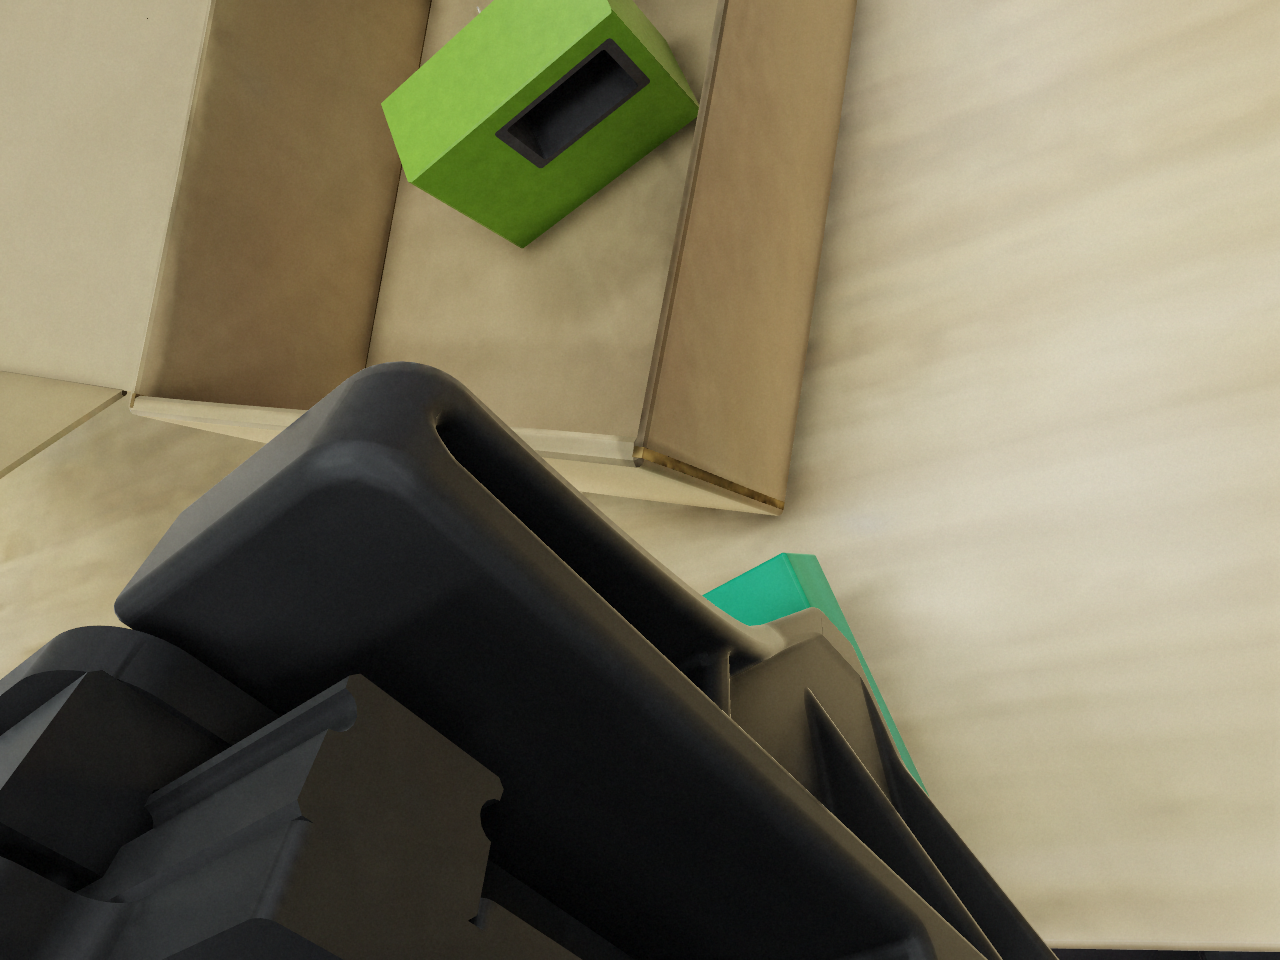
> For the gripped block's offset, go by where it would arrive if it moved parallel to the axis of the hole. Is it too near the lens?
Yes
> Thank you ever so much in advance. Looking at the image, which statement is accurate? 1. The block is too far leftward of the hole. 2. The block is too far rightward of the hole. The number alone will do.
1
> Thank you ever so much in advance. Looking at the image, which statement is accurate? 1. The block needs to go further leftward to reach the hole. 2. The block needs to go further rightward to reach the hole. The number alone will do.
2
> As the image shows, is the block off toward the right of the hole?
No
